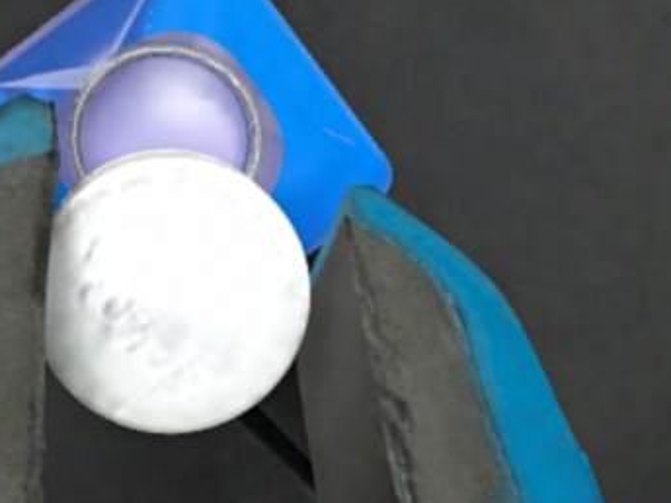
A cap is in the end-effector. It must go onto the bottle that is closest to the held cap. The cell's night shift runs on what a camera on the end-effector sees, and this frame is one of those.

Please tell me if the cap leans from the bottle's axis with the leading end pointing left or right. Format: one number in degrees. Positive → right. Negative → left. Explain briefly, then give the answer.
Leading end at (165, 277)
20 mm back along its center line: (168, 295)
If it were straight, that would be at (167, 300)
The difference has a component of 1.0 px right
At about 7.1 px/mm, that's 1.0 / 7.1 = 0.1 mm
Its rear end leans asin(0.1 / 20) = 0° that way
Answer: 0
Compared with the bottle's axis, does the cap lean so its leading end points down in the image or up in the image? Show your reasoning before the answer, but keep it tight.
Leading end at (165, 277)
20 mm back along its center line: (168, 295)
If it were straight, that would be at (167, 300)
The difference has a component of 5.7 px up in the image
At about 6.97 px/mm, that's 5.7 / 6.97 = 0.8 mm
Its rear end leans asin(0.8 / 20) = 2° that way, so its leading end points down in the image
Answer: down
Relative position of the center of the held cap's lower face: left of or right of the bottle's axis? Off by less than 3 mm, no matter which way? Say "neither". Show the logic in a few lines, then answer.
Leading end at (165, 277), bottle at (165, 140)
Gap along the axis ≈ 20.3 mm
Pushed straight on, it lands at (163, 258)
Its miss has a component of 1.7 px left
Scale that way ≈ 5.69 px/mm
Offset = 1.7 / 5.69 = 0.3 mm
Answer: neither
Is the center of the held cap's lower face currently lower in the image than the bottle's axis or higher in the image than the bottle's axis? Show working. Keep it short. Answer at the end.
Leading end at (165, 277), bottle at (165, 140)
Gap along the axis ≈ 20.3 mm
Pushed straight on, it lands at (163, 258)
Its miss has a component of 118.0 px down in the image
Scale that way ≈ 5.66 px/mm
Offset = 118.0 / 5.66 = 20.8 mm
Answer: lower
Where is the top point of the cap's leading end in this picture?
(166, 148)
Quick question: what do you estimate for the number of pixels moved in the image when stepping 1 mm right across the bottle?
5.7
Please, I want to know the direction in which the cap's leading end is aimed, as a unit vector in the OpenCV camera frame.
[0.03, -0.10, 0.99]
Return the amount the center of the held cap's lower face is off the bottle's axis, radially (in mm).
20.8 mm
